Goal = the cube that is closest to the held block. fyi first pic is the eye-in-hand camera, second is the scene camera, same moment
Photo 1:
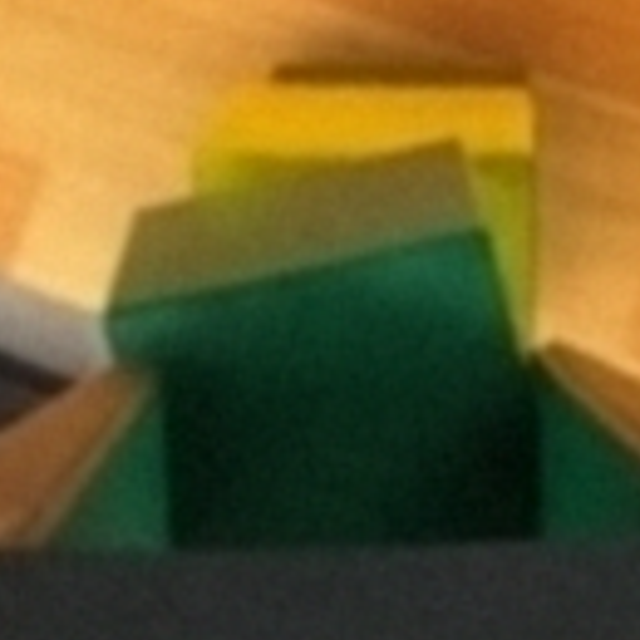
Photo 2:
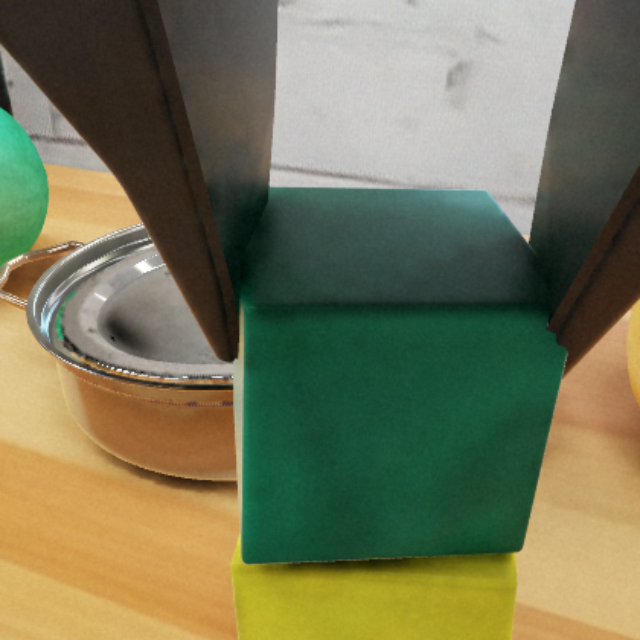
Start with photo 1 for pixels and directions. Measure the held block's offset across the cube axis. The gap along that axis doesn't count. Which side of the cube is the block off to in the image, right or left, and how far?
Left, 1.8 mm
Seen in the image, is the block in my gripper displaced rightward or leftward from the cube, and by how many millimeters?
Leftward, 1.8 mm
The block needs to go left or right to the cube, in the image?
Right
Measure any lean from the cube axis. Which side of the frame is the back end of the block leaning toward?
Right
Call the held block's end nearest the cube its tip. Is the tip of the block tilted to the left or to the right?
The tip is tilted to the left.
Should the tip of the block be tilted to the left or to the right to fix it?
The tip should be tilted to the right.
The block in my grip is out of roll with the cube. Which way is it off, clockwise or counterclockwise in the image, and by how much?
Counterclockwise, by 14°.
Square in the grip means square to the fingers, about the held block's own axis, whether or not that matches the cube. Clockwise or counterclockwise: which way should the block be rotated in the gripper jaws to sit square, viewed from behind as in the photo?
Clockwise
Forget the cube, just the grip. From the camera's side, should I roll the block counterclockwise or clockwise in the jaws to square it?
clockwise
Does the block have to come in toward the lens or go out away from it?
in
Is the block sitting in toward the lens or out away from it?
out
